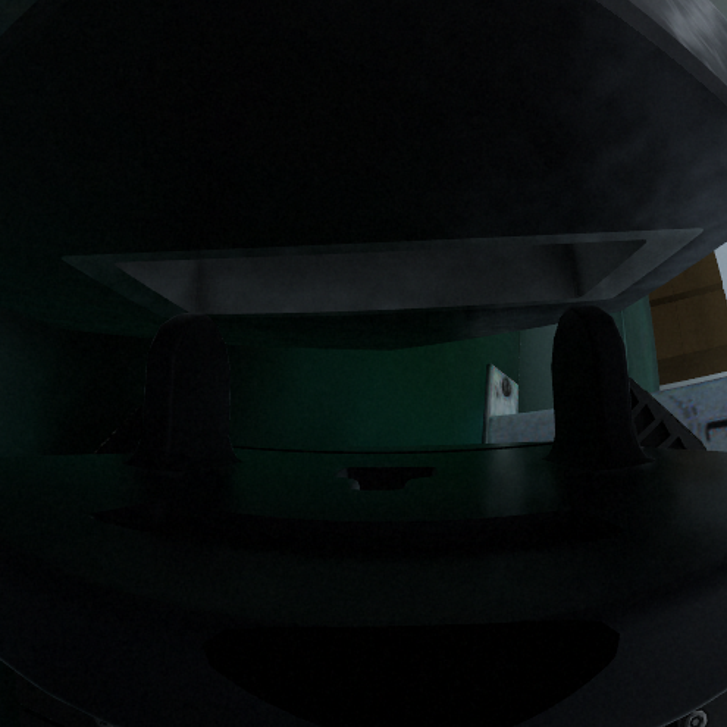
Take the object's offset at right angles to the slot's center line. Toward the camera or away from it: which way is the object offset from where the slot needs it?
Away

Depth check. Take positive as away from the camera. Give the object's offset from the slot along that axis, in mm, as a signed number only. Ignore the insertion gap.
+3.4

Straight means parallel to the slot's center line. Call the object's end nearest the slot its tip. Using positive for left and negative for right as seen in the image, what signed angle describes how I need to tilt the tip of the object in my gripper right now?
1.6°
